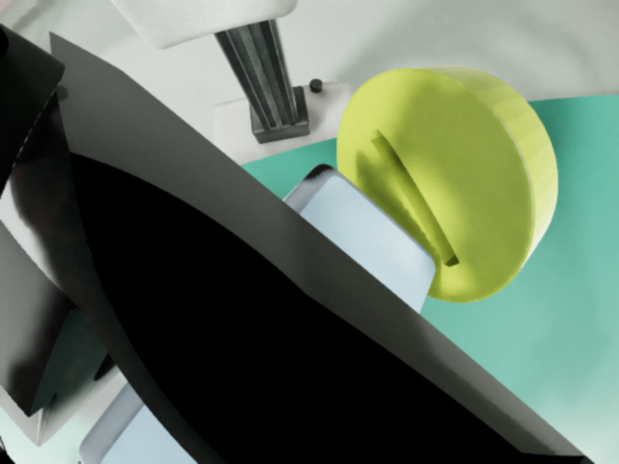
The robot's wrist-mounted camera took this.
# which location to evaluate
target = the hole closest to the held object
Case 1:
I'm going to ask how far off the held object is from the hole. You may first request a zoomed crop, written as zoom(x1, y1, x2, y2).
zoom(260, 30, 520, 290)
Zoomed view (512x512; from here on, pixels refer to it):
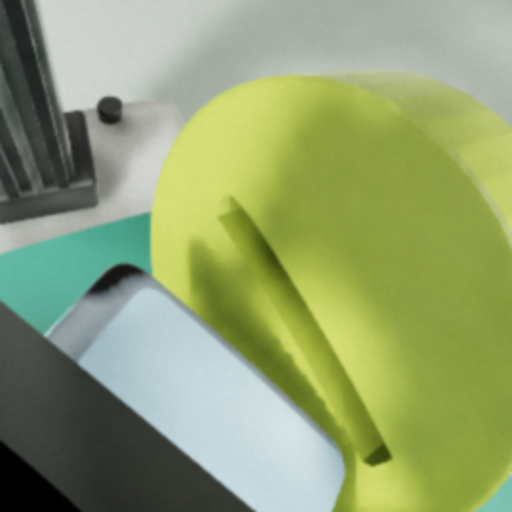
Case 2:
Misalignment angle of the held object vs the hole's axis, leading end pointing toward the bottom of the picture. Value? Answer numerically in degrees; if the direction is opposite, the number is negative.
-22
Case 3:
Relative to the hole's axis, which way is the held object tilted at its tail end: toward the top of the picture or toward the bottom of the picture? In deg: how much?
down, 22°
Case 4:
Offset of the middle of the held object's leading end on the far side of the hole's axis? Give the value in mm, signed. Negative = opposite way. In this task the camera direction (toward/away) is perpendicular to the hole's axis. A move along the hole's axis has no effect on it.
8
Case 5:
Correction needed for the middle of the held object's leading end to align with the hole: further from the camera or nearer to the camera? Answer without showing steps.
nearer
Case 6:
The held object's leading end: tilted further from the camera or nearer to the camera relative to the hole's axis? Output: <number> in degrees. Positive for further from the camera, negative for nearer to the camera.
9
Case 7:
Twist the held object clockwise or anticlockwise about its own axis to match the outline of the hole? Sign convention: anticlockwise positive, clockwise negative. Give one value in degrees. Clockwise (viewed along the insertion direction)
-1
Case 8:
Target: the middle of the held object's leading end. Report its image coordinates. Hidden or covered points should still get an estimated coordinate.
(238, 360)
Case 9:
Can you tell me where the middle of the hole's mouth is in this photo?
(304, 328)
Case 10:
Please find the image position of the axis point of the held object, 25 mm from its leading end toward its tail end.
(195, 432)
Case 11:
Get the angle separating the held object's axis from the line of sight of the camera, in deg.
47°
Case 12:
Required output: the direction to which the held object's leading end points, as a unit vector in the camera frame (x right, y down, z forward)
[0.52, -0.67, 0.53]
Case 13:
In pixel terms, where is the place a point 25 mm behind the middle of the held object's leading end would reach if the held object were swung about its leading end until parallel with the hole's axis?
(161, 403)
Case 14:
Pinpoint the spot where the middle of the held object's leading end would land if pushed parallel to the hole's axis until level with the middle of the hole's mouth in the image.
(283, 335)
